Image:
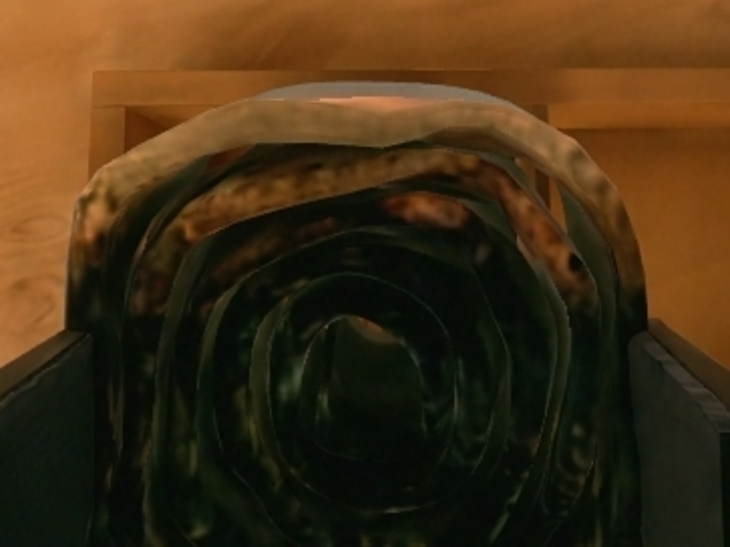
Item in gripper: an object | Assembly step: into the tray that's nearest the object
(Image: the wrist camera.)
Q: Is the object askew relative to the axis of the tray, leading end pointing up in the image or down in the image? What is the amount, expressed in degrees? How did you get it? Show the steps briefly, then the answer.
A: Leading end at (383, 296)
50 mm back along its center line: (368, 394)
If it were straight, that would be at (371, 312)
The difference has a component of 82.7 px down in the image
At about 7.52 px/mm, that's 82.7 / 7.52 = 11.0 mm
Its back end leans asin(11.0 / 50) = 13° that way, so its leading end points up in the image
Answer: up, 13 deg
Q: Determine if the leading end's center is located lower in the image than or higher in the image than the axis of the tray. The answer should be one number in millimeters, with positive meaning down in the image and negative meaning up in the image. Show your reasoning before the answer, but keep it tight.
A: Leading end at (383, 296), tray at (328, 312)
Gap along the axis ≈ 11.1 mm
Pushed straight in, it lands at (385, 293)
Its miss has a component of 19.3 px up in the image
Scale that way ≈ 5.3 px/mm
Offset = 19.3 / 5.3 = 3.6 mm
Answer: -3.6
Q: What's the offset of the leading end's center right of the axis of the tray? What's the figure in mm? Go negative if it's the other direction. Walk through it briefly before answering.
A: Leading end at (383, 296), tray at (328, 312)
Gap along the axis ≈ 11.1 mm
Pushed straight in, it lands at (385, 293)
Its miss has a component of 57.2 px right
Scale that way ≈ 5.17 px/mm
Offset = 57.2 / 5.17 = 11.1 mm
Answer: 11.1
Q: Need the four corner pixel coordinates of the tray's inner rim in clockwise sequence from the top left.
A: (125, 104), (535, 102), (545, 536), (107, 535)
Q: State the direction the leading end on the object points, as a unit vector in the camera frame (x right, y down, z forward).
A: [0.02, -0.05, 1.00]
